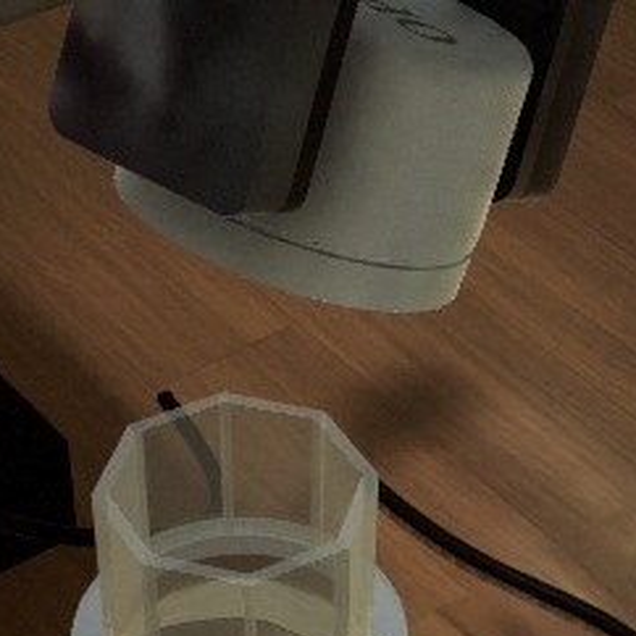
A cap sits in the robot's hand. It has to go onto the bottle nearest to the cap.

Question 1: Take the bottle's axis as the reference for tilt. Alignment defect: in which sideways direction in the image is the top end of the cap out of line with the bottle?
Right
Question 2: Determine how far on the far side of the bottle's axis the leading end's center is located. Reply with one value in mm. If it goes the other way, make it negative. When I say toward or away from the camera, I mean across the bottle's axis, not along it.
9.0
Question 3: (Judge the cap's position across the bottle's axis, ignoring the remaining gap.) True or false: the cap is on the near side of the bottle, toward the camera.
False
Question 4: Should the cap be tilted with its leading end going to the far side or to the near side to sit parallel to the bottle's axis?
far side
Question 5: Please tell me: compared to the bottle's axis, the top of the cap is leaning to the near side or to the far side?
far side
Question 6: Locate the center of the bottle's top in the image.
(236, 483)
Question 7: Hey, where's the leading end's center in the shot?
(288, 232)
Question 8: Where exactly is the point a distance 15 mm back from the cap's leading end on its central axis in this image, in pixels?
(343, 66)
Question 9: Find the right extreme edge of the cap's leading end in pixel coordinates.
(458, 285)
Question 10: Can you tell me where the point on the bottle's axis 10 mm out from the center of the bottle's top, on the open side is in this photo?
(234, 398)
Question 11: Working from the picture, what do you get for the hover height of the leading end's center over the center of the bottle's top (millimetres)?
21.0
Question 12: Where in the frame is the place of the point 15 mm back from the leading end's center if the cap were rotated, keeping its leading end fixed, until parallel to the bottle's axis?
(287, 78)
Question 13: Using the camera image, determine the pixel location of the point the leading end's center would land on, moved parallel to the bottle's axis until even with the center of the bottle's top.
(288, 418)
